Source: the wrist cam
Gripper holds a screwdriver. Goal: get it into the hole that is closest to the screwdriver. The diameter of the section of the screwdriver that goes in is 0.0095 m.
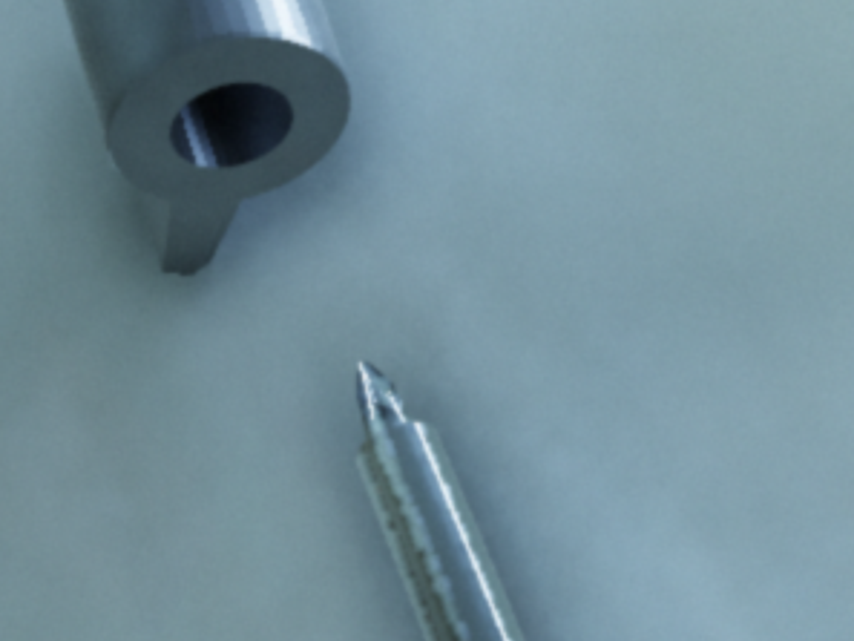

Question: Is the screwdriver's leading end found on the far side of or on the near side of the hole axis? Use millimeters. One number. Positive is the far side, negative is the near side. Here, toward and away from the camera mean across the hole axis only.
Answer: 7

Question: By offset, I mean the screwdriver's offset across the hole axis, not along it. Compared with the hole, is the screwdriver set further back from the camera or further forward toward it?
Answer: Further back

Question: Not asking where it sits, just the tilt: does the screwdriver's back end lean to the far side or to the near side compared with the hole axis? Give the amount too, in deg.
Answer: 6.6° to the near side

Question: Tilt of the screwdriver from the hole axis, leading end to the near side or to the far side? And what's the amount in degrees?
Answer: 6.6° to the far side

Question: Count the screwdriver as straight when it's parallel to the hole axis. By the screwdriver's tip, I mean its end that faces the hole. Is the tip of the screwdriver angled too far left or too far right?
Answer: Too far left

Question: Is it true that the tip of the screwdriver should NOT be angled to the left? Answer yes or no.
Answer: yes
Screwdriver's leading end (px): (362, 363)
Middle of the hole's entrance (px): (232, 126)
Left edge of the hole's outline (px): (171, 145)
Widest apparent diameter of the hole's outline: 125 px
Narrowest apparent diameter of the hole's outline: 81 px
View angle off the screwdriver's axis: 56.5°
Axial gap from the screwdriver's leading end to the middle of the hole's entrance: 29 mm
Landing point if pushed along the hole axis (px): (291, 148)
